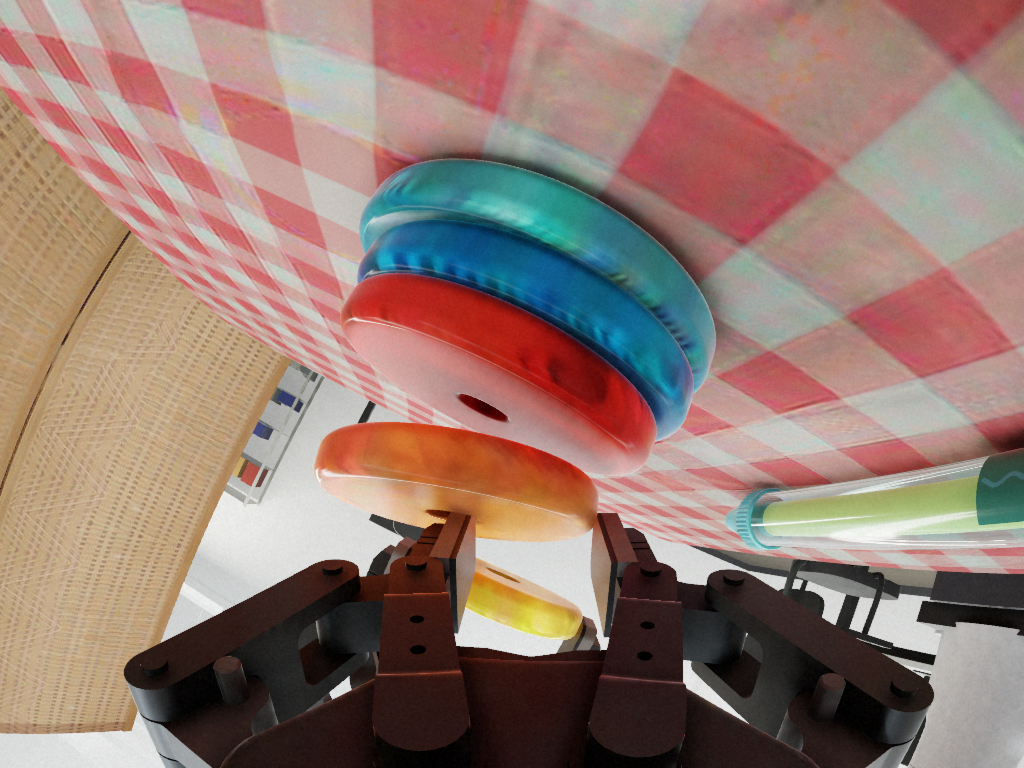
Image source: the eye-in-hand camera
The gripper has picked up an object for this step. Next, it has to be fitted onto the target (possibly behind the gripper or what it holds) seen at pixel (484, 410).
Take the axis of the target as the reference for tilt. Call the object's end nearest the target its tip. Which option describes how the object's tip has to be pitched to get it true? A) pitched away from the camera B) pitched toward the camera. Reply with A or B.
B

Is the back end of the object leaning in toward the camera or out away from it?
toward

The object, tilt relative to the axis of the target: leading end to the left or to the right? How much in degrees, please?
left, 15 deg

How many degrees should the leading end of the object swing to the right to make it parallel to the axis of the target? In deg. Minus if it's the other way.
15

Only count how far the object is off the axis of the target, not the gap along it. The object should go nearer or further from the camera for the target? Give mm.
Nearer, 13.9 mm.

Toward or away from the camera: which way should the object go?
Toward the camera

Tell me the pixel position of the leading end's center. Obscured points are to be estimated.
(459, 471)

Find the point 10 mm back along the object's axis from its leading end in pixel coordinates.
(453, 501)

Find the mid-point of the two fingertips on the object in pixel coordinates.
(533, 548)

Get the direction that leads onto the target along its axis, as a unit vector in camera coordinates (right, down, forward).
[0.42, -0.87, 0.26]

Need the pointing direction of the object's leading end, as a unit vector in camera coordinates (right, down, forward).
[0.14, -0.89, 0.42]

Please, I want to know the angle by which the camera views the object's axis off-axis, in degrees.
75 deg

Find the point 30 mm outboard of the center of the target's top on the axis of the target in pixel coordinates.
(440, 503)

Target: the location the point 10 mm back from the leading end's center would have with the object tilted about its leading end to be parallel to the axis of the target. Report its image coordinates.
(445, 499)

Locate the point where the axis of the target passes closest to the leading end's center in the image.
(457, 466)

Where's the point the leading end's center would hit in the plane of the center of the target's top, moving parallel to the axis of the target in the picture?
(484, 419)
